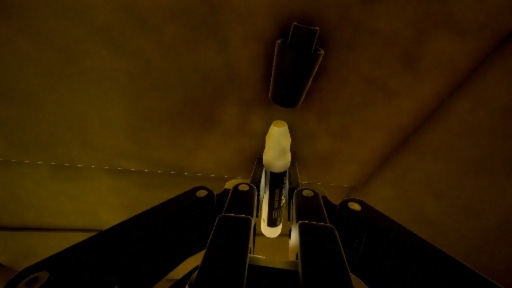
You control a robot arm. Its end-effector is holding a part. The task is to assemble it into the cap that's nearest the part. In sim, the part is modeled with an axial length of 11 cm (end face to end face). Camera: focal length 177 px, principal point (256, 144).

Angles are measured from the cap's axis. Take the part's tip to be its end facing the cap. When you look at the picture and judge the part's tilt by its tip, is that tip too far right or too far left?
The tip is too far left.

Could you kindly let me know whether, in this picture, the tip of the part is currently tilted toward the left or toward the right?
The tip is tilted toward the left.

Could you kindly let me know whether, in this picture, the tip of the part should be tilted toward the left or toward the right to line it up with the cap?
The tip should be tilted toward the right.

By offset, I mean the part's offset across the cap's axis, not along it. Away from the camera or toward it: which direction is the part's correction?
Toward the camera.

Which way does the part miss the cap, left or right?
right

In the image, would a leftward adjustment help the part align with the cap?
Yes
